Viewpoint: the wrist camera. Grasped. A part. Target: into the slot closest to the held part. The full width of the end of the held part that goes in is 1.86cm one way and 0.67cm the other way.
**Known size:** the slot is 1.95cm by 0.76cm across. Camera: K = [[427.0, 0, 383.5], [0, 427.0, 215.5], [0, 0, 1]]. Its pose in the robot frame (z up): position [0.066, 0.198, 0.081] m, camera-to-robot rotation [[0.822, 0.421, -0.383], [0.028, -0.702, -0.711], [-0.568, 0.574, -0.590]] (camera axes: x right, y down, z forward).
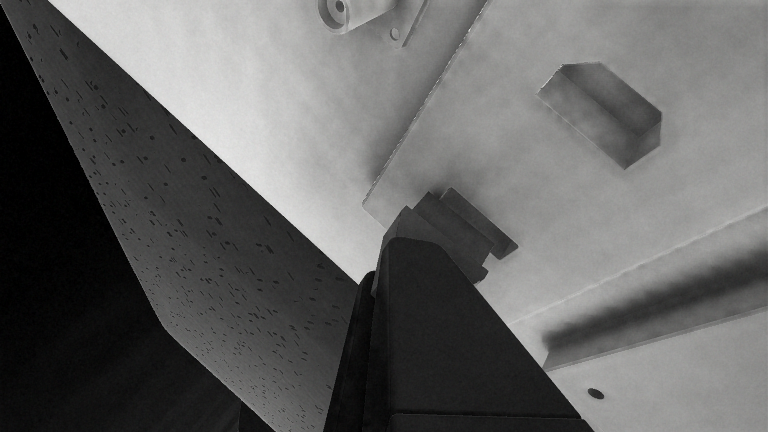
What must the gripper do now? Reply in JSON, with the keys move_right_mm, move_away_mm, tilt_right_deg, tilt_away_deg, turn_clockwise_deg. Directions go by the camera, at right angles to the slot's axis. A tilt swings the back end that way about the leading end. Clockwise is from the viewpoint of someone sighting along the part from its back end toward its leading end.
{"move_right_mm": 3.6, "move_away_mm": -2.6, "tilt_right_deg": -2, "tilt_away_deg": 6, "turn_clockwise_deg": 3}
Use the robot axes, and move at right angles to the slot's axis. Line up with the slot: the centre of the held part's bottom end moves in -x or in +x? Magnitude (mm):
+x, 4 mm
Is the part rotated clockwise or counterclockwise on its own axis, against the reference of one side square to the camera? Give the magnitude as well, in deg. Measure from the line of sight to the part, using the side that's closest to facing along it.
Clockwise, 4 deg
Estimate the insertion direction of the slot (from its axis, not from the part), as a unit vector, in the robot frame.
[0.00, 0.00, -1.00]
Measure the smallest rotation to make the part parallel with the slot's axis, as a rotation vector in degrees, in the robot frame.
[5, -4, 0]
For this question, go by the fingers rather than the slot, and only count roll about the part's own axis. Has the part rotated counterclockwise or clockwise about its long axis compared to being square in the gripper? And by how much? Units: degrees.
Clockwise, 1 deg
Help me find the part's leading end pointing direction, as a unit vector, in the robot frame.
[-0.06, -0.09, -0.99]
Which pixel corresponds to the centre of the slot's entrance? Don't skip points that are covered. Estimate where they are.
(475, 224)
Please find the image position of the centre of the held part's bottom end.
(453, 225)
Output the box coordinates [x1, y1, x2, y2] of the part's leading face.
[415, 191, 494, 259]
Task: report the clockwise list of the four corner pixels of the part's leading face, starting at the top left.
(428, 191), (494, 243), (478, 259), (415, 208)
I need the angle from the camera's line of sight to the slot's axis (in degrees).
47 deg
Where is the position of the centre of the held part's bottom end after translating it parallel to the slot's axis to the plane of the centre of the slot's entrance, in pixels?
(457, 220)
